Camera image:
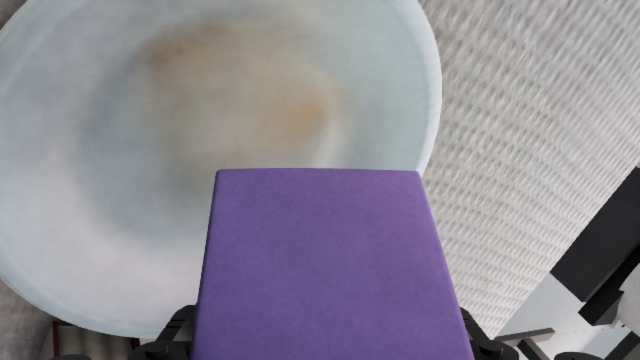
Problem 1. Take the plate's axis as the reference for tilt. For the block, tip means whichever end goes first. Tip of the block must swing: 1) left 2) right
1
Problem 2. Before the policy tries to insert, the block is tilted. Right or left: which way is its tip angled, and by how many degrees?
Right, 26 degrees
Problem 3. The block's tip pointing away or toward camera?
toward
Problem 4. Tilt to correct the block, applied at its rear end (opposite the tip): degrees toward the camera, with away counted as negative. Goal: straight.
4°
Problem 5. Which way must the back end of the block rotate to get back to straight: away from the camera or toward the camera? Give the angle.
Toward the camera, 4°
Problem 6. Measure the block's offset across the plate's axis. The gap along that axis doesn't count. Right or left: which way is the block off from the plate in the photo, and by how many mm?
Right, 14.1 mm
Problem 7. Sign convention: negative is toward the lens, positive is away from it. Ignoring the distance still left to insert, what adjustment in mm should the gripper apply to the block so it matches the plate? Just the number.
-17.2
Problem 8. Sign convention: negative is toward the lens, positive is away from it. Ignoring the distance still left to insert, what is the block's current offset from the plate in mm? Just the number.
17.2
